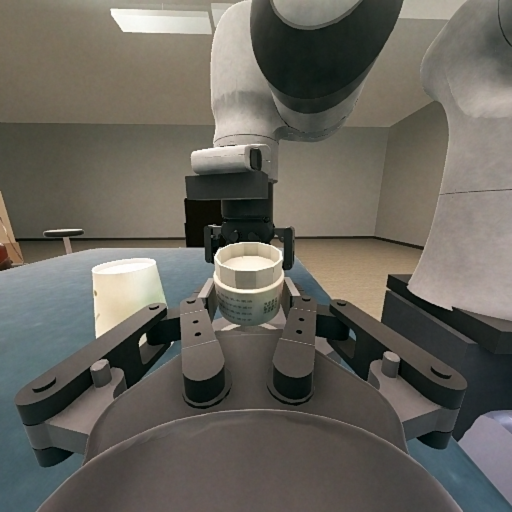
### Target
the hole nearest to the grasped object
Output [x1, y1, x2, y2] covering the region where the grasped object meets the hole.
[160, 210, 340, 390]
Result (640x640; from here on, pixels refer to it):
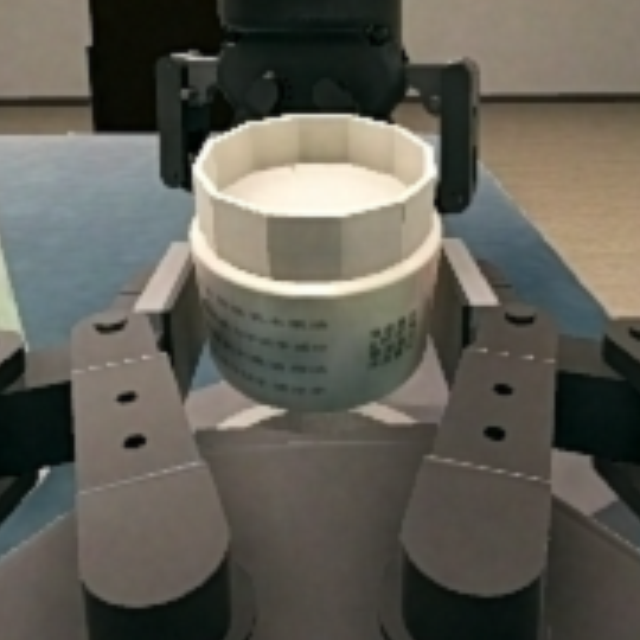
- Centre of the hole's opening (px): [317, 474]
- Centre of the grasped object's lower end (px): [318, 334]
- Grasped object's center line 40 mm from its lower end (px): [316, 175]
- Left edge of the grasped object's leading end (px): [210, 337]
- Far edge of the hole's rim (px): [316, 408]
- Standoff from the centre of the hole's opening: 36.2 mm
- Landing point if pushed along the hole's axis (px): [320, 474]
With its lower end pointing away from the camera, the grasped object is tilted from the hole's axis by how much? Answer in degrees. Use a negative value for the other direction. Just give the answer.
+12
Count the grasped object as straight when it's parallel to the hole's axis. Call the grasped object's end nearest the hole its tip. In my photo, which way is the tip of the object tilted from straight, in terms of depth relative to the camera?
Away from the camera
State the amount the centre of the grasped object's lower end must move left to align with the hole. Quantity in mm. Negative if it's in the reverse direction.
+0.6
